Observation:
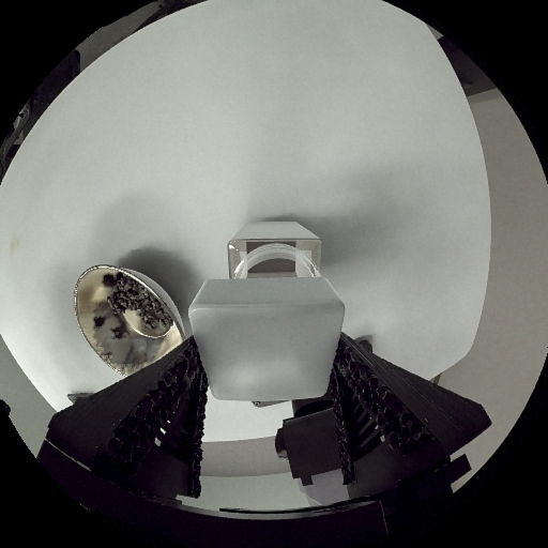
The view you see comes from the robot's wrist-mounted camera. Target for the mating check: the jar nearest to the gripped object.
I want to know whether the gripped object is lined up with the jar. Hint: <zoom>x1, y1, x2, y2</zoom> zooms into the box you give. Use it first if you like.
<zoom>170, 240, 360, 430</zoom>
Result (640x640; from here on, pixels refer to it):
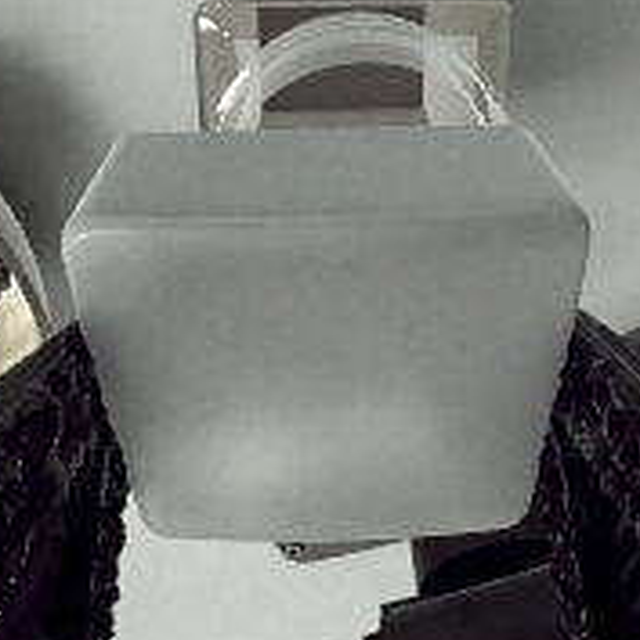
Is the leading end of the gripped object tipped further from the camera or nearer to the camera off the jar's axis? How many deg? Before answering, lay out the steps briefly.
If it were straight, the gripped object would be seen about 36° from end-on
It's seen about 37° from end-on
Its back end leans 37 - 36 = 1° further from the camera, so its leading end points nearer to the camera
Answer: 1° nearer
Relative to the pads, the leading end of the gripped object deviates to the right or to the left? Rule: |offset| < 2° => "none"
none
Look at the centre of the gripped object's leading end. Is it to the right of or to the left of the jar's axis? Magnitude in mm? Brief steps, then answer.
Leading end at (327, 305), jar at (365, 199)
Gap along the axis ≈ 12.2 mm
Pushed straight on, it lands at (326, 263)
Its miss has a component of 43.3 px to the left
Scale that way ≈ 6.1 px/mm
Offset = 43.3 / 6.1 = 7.1 mm
Answer: 7.1 mm left
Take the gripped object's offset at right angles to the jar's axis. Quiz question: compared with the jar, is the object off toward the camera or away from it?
Away from it
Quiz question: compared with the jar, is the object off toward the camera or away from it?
Away from it
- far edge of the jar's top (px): (373, 327)
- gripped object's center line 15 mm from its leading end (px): (330, 371)
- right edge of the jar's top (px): (523, 186)
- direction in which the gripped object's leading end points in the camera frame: [-0.05, -0.37, 0.93]
